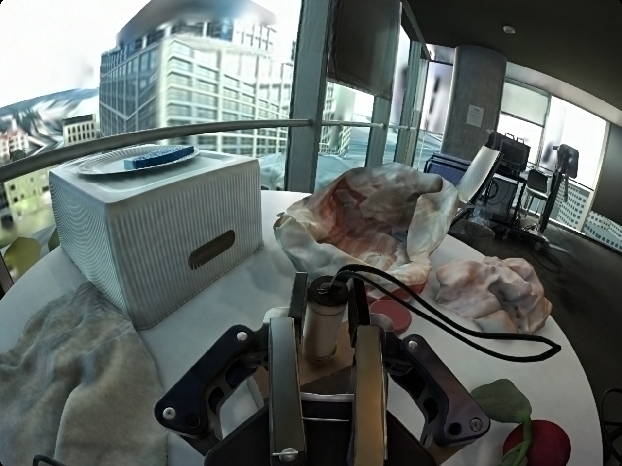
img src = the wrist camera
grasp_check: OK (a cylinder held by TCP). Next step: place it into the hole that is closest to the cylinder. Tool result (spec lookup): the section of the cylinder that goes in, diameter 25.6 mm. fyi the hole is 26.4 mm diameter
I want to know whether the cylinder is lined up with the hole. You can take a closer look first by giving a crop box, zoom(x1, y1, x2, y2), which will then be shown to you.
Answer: zoom(230, 230, 390, 390)
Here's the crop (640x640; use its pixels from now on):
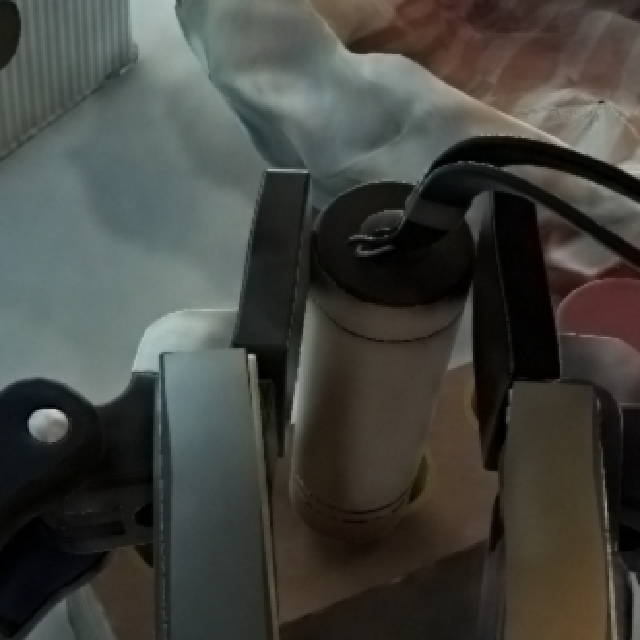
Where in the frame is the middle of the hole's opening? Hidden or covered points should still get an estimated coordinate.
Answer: (370, 467)
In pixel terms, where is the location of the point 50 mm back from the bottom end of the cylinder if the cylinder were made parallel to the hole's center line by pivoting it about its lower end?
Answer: (380, 327)
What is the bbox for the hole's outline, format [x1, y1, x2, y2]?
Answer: [312, 424, 428, 512]
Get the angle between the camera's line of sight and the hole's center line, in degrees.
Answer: 40°
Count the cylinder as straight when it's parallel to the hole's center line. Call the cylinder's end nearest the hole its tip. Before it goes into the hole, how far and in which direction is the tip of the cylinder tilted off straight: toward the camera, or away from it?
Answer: 12° away from the camera
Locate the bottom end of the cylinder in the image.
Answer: (348, 491)
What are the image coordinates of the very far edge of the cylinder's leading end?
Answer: (359, 441)
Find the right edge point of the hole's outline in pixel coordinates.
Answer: (428, 477)
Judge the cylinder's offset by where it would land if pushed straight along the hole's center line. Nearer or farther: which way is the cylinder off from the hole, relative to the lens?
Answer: Nearer
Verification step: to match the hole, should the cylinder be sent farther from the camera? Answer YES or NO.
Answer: YES
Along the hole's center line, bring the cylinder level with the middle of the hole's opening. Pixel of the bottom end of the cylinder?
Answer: (346, 505)
